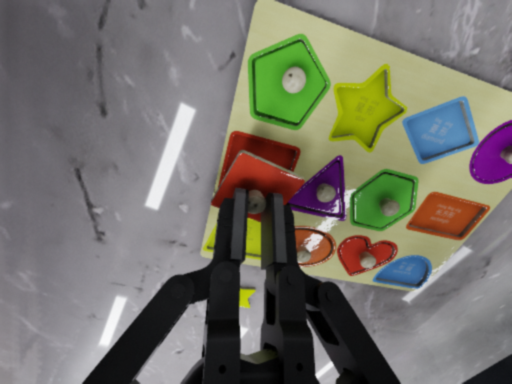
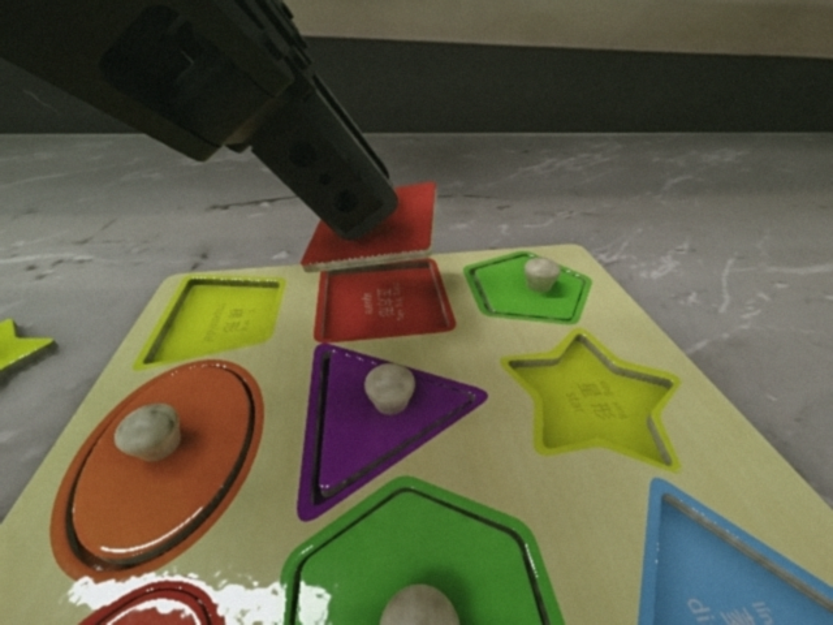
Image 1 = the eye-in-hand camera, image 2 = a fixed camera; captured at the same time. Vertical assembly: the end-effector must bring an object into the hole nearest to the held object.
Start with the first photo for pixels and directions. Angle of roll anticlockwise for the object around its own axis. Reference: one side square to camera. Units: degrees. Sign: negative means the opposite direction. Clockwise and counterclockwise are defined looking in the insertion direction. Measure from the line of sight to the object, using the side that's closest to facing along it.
-34
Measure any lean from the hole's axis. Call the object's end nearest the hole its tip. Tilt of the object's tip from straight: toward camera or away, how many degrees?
Toward, 13°
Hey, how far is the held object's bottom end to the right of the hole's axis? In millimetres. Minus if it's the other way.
-2.4
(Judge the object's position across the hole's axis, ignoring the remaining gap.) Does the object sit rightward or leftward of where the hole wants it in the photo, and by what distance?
Leftward, 2.4 mm
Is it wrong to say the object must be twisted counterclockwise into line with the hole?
No
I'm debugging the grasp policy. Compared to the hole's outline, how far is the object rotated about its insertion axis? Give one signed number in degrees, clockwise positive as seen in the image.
13°
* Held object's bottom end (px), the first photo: (256, 189)
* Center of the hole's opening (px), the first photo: (257, 172)
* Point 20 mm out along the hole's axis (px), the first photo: (259, 184)
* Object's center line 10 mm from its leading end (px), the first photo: (257, 201)
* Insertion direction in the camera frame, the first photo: [-0.05, -0.47, 0.88]
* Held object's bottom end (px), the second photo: (375, 228)
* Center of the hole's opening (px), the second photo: (382, 294)
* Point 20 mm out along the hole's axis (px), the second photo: (378, 248)
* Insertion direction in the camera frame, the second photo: [0.01, 0.78, 0.63]
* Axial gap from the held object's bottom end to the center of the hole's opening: 26.4 mm
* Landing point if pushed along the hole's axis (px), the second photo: (380, 291)
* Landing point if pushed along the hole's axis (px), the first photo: (254, 172)
